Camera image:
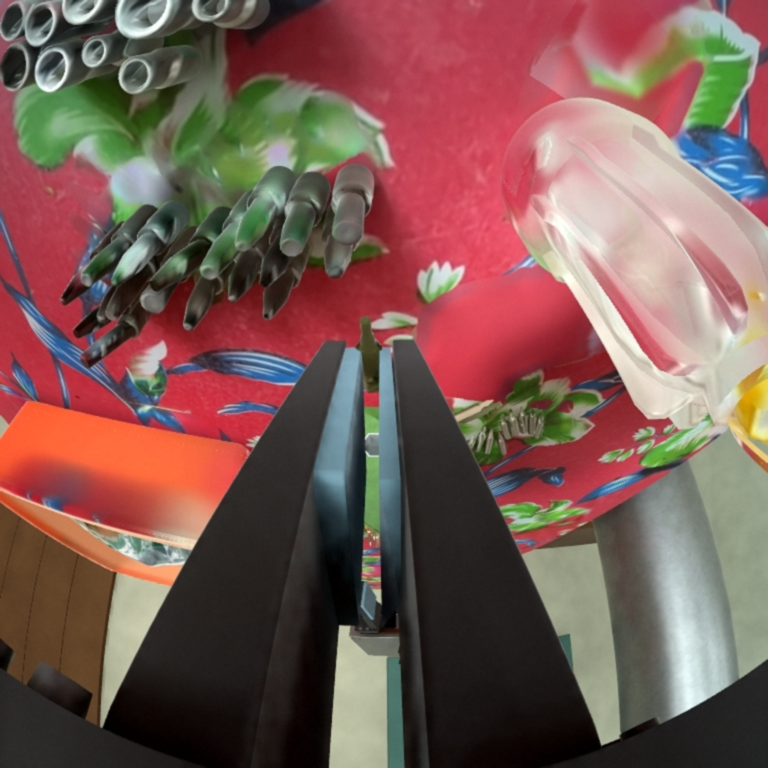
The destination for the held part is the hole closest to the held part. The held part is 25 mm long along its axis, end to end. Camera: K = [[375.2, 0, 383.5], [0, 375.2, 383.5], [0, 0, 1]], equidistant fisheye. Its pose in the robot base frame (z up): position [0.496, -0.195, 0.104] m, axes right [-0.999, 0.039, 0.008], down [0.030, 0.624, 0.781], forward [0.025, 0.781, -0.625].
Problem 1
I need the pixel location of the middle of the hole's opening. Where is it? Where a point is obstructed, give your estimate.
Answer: (376, 444)
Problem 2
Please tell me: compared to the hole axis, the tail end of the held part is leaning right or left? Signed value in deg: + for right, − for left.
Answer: 0
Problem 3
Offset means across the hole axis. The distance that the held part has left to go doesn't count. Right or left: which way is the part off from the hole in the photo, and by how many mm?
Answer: Right, 1.8 mm
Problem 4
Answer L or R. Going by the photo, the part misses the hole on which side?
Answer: R
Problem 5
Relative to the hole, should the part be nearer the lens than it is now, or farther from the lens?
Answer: Farther
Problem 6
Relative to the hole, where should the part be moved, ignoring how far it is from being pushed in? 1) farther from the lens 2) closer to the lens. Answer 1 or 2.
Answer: 1
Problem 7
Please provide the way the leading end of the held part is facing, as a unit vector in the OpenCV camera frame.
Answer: [0.03, 0.42, 0.90]
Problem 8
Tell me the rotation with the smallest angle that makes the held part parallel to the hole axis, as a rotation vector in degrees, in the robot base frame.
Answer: [0, 0, 0]
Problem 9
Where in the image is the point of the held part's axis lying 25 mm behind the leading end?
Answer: (364, 319)
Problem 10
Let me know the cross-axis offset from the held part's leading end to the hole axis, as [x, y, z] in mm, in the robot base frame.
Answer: [2.3, -0.7, -3.0]
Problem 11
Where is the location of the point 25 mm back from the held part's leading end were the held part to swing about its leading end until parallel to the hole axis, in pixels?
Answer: (364, 318)
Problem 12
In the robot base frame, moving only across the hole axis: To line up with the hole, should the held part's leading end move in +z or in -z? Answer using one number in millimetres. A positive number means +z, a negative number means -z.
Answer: -3.0
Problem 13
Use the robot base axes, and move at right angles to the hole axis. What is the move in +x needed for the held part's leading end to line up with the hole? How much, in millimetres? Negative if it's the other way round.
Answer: 2.3
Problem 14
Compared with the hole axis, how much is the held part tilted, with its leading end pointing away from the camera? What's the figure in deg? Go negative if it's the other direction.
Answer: 0
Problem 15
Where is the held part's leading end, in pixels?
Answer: (373, 385)
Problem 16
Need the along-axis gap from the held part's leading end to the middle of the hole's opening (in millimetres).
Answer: 56.1 mm
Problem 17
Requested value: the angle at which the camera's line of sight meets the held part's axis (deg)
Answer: 25 degrees
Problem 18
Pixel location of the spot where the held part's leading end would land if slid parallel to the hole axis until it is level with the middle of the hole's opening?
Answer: (383, 453)
